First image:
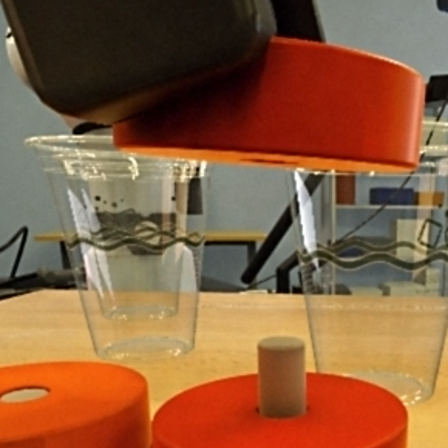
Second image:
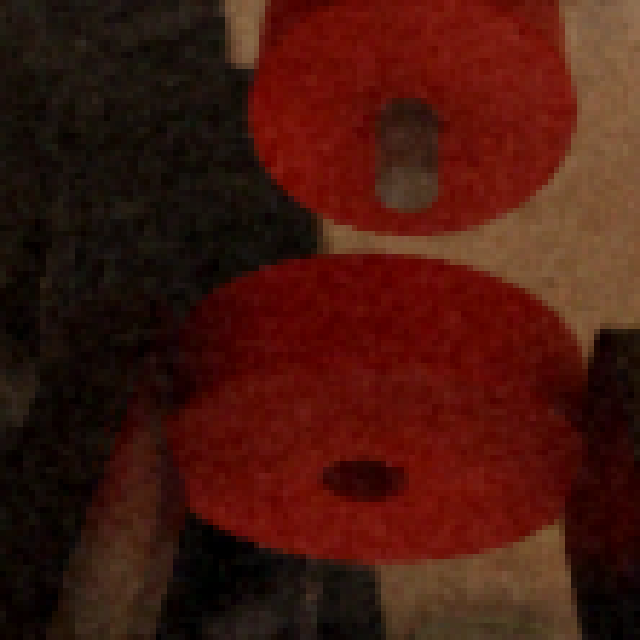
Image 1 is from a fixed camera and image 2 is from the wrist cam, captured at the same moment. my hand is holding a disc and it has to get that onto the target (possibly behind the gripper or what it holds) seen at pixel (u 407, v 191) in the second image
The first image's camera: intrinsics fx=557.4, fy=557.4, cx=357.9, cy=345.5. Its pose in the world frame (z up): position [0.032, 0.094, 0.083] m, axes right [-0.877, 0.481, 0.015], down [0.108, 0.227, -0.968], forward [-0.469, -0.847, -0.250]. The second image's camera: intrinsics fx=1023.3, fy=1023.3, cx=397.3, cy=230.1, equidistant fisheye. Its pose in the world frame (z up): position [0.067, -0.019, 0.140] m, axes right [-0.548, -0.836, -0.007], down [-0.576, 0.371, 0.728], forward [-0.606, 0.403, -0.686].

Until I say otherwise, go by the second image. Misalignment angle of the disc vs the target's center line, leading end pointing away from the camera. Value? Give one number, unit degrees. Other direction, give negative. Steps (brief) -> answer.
If it were straight, the disc would be seen about 55° from end-on
It's seen about 58° from end-on
Its back end leans 58 - 55 = 3° away from the camera, so its leading end points towards the camera
Answer: -3

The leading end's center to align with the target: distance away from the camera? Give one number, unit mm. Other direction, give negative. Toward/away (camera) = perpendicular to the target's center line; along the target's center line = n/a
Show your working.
The second image: leading end at [376, 380], target at [407, 191]
The first image: leading end at [272, 162], target at [281, 340]
Let g be the gap along the axis, d the offset away from the second image's camera, and s the offset to the right in the second image
s ≈ -2.7 mm
In the second image it looks 16.7 mm out along the axis: 0.7 g + 0.71 d + 0.01 s = 16.7
In the first image it looks 22.6 mm out along the axis: 0.97 g - 0.05 d + 0.23 s = 22.6
Solving: g = 23.9 mm, d = 0.0 mm
Answer: 0.0

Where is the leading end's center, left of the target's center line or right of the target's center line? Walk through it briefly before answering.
Leading end at [376, 380], target at [407, 191]
Gap along the axis ≈ 23.9 mm
Pushed straight on, it lands at [381, 190]
Its miss has a component of 26.1 px left
Scale that way ≈ 9.61 px/mm
Offset = 26.1 / 9.61 = 2.7 mm
Answer: Left
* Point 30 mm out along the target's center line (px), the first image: [276, 113]
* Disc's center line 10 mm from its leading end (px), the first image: [274, 75]
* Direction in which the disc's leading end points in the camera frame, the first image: [-0.06, 0.96, 0.27]
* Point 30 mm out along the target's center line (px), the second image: [407, 439]
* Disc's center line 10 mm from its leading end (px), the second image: [372, 481]
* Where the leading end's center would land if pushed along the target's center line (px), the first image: [276, 345]
